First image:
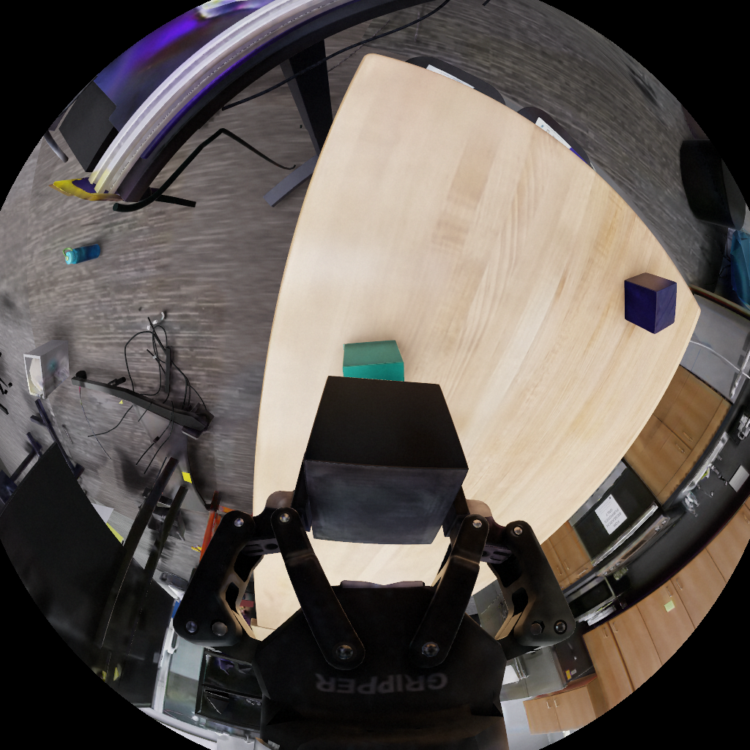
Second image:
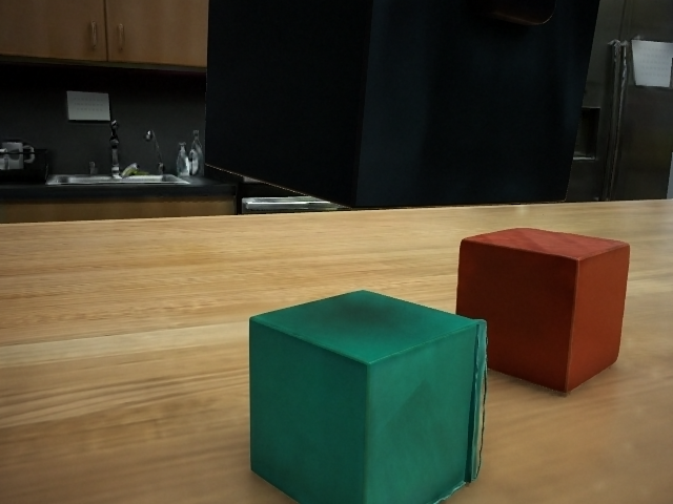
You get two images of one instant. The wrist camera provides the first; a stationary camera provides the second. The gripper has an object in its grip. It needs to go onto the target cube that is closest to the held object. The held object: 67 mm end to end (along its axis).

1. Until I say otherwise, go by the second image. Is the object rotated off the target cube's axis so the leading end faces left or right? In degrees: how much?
4° left

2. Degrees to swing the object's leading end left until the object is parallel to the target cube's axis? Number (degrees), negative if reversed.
-4

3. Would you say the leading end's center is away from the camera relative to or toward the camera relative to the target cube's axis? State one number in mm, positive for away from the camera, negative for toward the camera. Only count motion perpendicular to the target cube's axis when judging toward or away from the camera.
1.8

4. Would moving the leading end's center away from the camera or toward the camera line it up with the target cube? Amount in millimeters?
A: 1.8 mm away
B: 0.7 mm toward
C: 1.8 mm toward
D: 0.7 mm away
C

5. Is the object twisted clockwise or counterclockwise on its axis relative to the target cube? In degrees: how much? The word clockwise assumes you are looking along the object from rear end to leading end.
8° clockwise

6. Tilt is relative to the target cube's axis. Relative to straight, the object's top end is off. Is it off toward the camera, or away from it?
toward

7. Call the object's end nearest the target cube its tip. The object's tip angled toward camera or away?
away
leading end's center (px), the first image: x=378, y=423
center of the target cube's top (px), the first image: x=375, y=392
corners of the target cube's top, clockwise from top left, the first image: x=341, y=366, x=404, y=361, x=404, y=414, x=348, y=419
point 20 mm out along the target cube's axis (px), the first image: x=376, y=407
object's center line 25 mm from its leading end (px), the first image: x=379, y=451
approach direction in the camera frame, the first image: [-0.06, -0.46, 0.88]
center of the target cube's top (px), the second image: x=367, y=318
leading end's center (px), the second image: x=377, y=183
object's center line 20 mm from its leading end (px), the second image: x=385, y=102
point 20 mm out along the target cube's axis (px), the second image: x=369, y=243
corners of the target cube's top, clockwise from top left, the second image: x=246, y=315, x=365, y=287, x=487, y=320, x=369, y=363
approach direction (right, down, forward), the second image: [-0.02, 0.98, 0.20]
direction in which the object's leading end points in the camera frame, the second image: [-0.08, 0.97, 0.23]
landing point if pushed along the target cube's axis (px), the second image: x=373, y=316
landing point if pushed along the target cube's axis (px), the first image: x=375, y=394

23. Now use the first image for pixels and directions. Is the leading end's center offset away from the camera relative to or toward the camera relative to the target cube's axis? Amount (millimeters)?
2.4 mm away

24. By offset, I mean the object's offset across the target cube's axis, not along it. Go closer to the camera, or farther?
Closer.
